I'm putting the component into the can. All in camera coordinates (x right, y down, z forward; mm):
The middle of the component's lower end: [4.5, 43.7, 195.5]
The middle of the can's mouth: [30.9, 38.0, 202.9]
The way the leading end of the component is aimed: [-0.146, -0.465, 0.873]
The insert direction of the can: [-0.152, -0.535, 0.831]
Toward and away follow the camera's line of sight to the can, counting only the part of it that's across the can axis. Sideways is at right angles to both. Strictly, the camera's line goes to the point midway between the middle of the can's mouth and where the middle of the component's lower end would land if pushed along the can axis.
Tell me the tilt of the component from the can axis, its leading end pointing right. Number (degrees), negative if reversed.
-1
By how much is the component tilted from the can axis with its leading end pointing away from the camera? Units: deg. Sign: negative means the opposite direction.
+5
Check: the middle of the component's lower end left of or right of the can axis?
left
